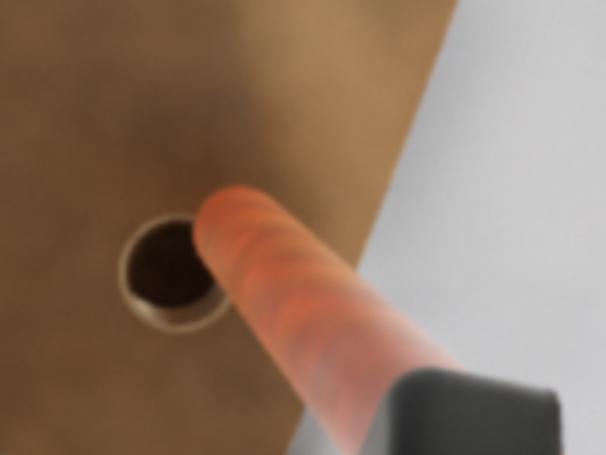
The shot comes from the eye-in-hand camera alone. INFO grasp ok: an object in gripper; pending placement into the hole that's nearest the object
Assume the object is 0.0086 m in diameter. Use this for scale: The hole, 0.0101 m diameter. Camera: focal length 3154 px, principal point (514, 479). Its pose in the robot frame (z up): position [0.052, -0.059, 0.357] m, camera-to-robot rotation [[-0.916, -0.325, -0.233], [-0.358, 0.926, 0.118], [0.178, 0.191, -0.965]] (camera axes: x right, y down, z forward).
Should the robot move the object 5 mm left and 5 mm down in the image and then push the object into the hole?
Yes. It's already straight, so go ahead.
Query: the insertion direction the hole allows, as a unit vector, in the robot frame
[0.00, 0.00, -1.00]
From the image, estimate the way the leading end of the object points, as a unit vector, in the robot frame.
[-0.02, 0.02, -1.00]
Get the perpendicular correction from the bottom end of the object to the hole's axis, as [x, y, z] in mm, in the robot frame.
[2.9, 6.4, 0.0]
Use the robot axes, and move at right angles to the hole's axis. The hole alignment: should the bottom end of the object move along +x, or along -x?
+x
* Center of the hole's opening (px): (179, 273)
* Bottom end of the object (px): (239, 232)
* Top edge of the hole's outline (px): (178, 220)
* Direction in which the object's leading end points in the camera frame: [-0.17, -0.17, 0.97]
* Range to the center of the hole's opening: 30.3 cm
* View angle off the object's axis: 7.0°
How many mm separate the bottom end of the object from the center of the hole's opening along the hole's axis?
Unclear from nearly end-on: roughly 4 to 35 mm. A side view would help.
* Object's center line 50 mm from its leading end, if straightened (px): (300, 306)
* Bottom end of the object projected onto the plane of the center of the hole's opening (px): (231, 221)
